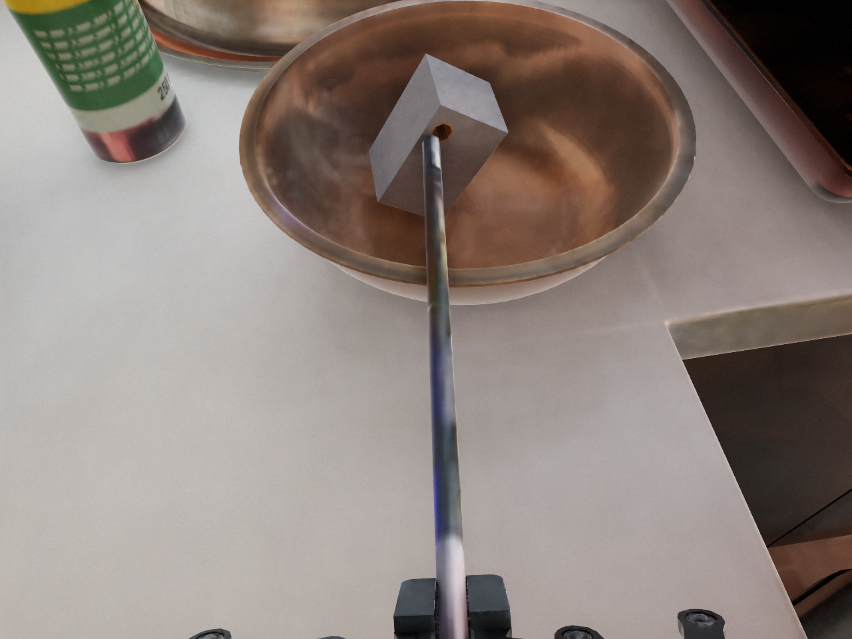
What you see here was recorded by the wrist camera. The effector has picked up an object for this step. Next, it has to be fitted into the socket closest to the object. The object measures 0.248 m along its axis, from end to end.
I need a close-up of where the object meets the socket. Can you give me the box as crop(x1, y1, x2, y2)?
crop(390, 100, 490, 200)
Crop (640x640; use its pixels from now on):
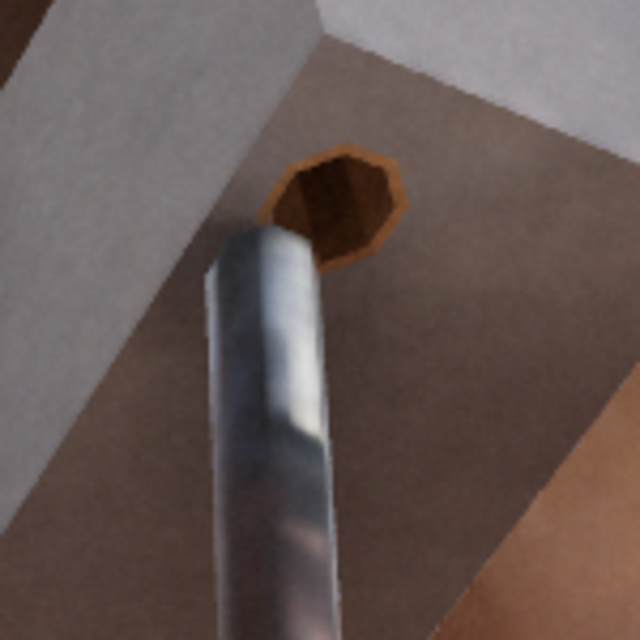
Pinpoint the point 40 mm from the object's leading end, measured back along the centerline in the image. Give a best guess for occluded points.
[275, 555]
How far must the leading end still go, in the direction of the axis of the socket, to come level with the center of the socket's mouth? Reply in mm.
1.5 mm
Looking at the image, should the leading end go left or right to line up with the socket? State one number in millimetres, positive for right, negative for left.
6.0
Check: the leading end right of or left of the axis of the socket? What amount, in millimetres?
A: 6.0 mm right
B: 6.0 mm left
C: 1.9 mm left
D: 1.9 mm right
B
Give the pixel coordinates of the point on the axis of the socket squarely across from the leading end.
[336, 223]
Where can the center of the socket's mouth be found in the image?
[332, 209]
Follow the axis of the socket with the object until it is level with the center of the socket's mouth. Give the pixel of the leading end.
[259, 260]
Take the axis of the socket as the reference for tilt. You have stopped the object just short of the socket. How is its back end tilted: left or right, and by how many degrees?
Left, 5°
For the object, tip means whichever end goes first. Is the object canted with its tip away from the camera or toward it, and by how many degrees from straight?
Tip away from the camera, 14°
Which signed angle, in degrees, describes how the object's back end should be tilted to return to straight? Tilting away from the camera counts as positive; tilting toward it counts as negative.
+14°
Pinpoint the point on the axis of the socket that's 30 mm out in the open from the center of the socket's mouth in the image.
[412, 490]
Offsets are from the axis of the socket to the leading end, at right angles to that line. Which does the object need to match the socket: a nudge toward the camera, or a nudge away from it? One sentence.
It needs a nudge toward the camera.
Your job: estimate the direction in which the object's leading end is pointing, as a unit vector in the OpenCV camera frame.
[-0.01, -0.67, 0.74]
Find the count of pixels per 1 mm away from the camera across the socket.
11.4
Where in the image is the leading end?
[262, 273]
